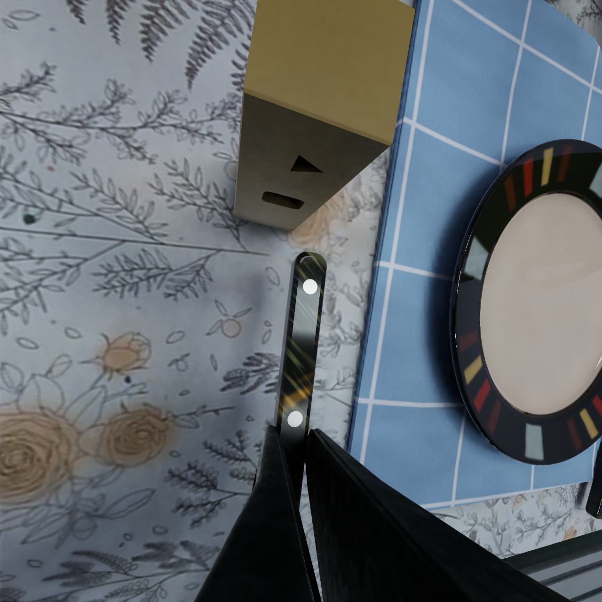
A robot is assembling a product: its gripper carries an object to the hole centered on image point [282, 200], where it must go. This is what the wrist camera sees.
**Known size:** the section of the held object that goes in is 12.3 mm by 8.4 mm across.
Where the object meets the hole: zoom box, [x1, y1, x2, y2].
[170, 140, 420, 390]
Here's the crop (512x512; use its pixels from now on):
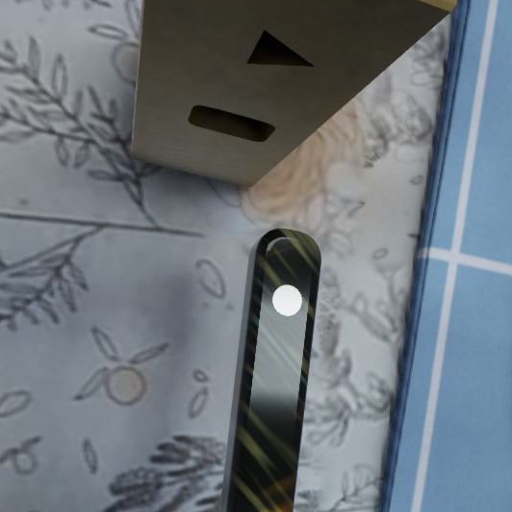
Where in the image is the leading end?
(287, 232)
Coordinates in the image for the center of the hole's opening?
(231, 124)
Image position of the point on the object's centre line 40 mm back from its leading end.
(262, 452)
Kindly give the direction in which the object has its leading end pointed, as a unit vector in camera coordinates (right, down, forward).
[0.11, -0.99, 0.09]
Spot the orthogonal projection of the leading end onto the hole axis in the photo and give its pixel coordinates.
(215, 217)
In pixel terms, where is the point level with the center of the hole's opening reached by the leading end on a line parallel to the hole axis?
(302, 142)
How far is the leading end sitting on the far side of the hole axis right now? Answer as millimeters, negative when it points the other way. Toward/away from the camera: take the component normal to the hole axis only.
+2.0
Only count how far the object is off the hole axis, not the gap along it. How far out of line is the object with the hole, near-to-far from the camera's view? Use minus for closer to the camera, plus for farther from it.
+2.0 mm
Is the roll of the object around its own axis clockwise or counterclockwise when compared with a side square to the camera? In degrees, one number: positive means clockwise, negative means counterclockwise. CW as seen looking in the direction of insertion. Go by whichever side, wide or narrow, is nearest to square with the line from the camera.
+18
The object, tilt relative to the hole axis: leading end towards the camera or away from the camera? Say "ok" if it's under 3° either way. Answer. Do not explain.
away
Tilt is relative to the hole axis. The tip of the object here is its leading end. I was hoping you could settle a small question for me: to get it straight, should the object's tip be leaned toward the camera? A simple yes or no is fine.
Yes
